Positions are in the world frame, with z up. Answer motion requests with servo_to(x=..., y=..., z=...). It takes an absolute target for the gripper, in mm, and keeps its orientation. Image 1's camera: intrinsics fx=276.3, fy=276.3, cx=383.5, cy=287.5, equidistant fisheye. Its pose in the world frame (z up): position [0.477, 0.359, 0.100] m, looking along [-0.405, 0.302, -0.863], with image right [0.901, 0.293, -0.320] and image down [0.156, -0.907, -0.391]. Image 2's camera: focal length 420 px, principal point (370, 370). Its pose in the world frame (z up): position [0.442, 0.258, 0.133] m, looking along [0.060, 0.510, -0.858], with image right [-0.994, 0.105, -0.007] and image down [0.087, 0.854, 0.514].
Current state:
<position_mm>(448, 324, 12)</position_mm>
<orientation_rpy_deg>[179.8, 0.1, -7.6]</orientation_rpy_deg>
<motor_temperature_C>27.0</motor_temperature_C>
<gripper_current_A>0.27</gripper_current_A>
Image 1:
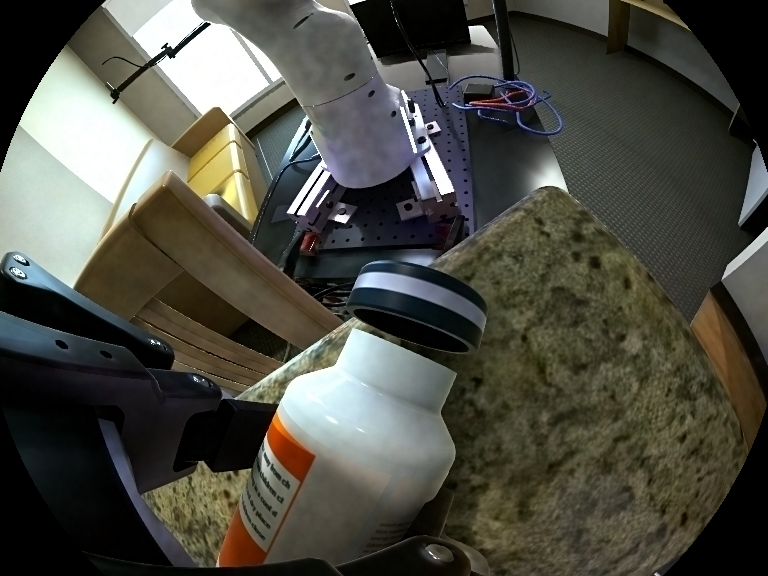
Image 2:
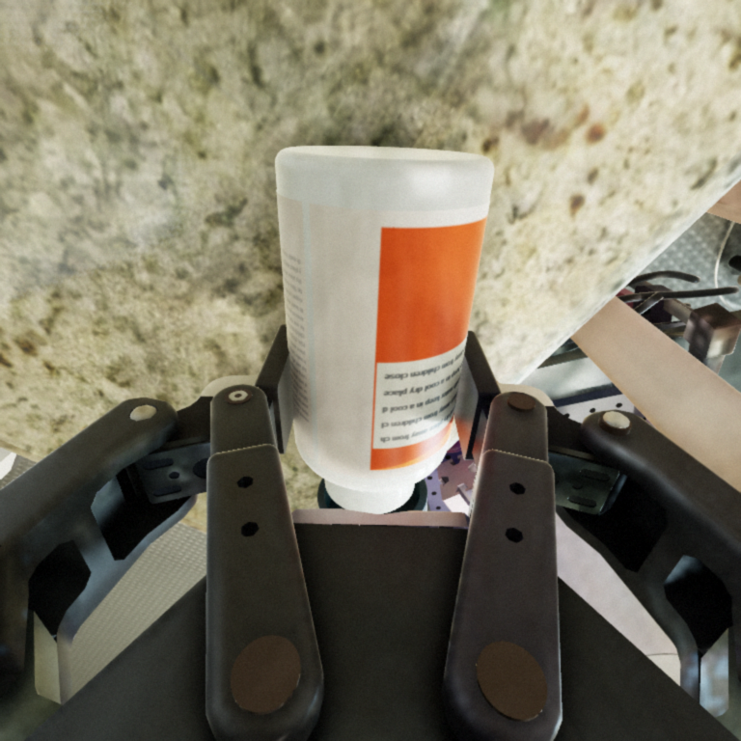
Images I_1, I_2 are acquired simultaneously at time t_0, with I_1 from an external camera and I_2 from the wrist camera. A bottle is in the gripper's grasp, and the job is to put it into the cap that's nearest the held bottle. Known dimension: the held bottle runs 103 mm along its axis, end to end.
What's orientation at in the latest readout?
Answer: [179.8, 0.1, -7.6]
